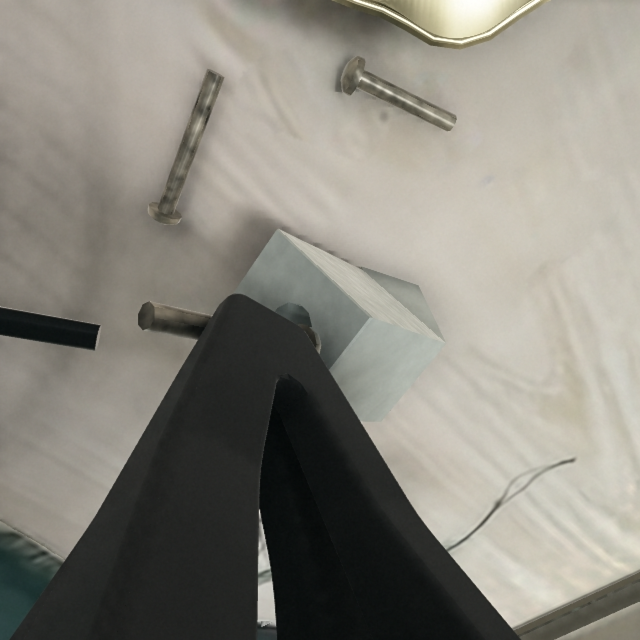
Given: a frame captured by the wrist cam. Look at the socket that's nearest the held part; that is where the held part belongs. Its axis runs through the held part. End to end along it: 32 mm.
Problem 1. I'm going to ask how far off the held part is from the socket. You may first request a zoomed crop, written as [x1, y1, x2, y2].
[160, 180, 490, 510]
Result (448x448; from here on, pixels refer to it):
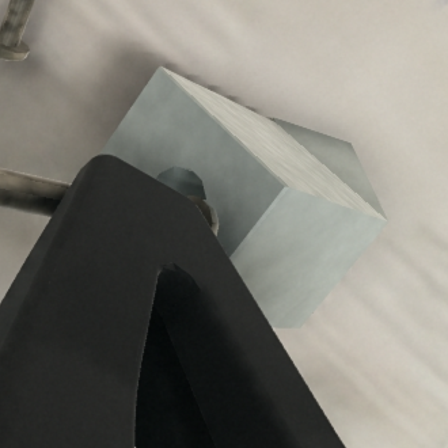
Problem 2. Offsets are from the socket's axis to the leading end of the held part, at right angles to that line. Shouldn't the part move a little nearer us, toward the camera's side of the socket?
No
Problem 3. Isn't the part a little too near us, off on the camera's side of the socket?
Yes
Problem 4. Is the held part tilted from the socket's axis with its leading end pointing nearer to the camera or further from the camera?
nearer
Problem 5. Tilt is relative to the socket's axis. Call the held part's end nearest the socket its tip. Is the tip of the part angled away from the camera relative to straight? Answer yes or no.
no
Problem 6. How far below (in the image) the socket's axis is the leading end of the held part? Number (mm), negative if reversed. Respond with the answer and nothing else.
+2.4
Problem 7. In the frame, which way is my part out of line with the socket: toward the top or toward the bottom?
bottom
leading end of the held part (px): (200, 227)
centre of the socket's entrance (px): (174, 203)
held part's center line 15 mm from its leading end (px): (116, 211)
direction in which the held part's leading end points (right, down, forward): [0.61, 0.17, 0.77]
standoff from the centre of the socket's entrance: 4.1 mm
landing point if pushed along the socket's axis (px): (218, 231)
